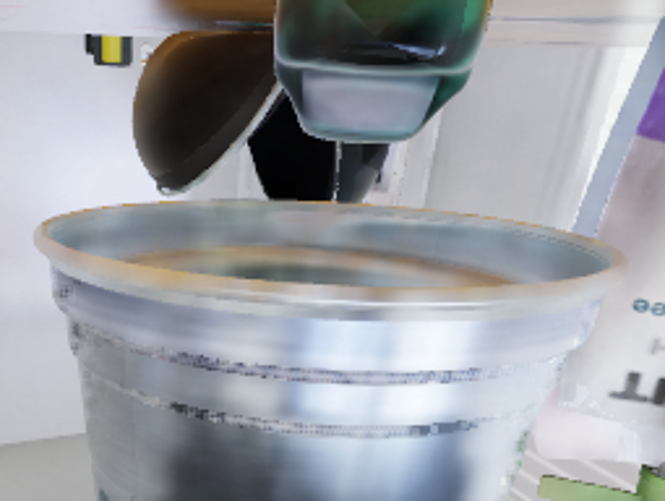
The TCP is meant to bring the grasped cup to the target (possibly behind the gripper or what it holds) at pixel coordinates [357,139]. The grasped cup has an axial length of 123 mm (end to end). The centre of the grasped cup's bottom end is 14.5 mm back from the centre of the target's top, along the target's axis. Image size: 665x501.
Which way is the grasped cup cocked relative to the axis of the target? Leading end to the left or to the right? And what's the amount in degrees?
1° left
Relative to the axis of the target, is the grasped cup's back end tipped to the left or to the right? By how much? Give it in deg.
1° right
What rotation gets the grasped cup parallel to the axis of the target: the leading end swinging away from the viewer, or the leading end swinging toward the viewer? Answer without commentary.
toward
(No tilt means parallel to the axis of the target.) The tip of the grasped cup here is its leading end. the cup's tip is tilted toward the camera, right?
no
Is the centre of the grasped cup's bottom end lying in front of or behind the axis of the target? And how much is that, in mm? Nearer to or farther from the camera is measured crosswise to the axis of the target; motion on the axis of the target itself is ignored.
Hard to tell from this view: somewhere between 2 mm in front and 16 mm behind. I'd look again from closer, or from another side.
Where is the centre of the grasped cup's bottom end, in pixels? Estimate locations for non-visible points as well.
(314, 228)
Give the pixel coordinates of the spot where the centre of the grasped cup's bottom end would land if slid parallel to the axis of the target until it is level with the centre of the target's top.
(325, 136)
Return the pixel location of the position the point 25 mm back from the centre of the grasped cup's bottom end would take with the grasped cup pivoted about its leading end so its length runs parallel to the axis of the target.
(297, 363)
